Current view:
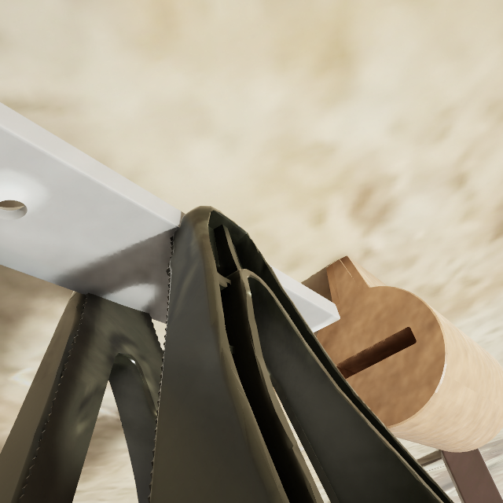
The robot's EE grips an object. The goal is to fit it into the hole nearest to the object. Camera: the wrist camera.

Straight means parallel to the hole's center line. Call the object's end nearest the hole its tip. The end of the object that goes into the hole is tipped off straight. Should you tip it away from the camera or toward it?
toward
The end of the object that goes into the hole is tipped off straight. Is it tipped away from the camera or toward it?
away
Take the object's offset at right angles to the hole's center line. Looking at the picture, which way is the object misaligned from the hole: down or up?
Down
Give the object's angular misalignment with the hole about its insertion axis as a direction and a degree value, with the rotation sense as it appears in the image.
clockwise 2.2 deg
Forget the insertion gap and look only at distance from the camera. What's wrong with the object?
Too far from the camera.
